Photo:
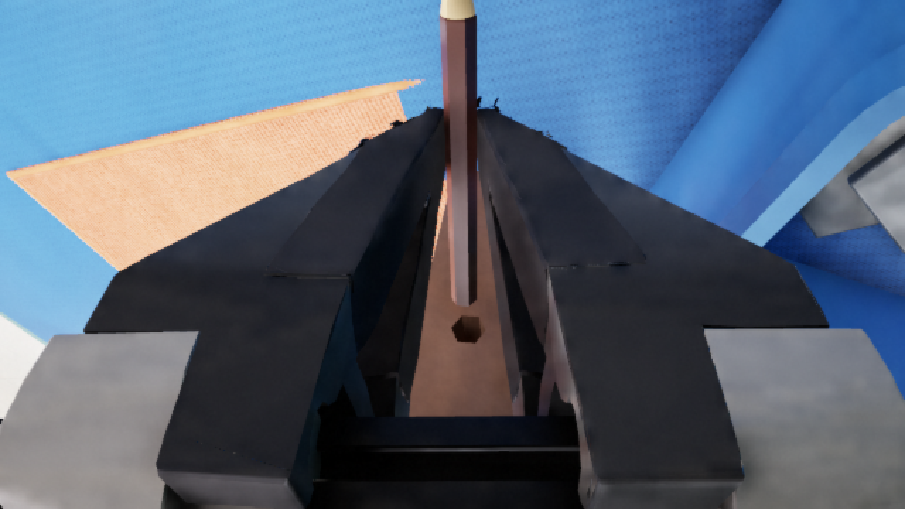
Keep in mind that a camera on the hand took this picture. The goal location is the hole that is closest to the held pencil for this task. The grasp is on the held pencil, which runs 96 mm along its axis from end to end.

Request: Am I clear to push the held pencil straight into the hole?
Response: No. Tilt the held pencil's back end 5° to the left and 6° toward the viewer, pivoting on its leading end. Then guide it straight in.
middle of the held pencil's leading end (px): (464, 298)
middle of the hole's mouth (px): (468, 329)
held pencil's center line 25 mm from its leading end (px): (463, 228)
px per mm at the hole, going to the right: 3.4
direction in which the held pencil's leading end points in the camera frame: [0.02, 0.74, 0.67]
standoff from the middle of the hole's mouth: 1.46 cm
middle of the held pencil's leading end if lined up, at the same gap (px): (463, 299)
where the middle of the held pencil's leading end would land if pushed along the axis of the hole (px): (468, 328)
